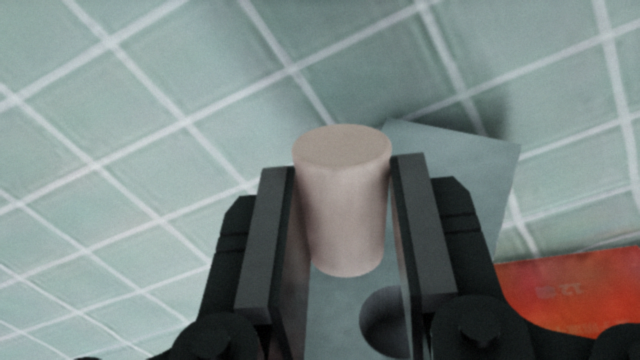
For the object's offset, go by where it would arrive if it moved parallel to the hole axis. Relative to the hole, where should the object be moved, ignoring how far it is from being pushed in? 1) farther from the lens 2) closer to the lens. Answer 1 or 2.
1

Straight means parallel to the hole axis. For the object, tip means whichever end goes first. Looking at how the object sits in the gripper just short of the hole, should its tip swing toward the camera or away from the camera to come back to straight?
Its tip should swing 14.5° away from the camera.

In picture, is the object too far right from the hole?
No

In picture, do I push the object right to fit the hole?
Yes
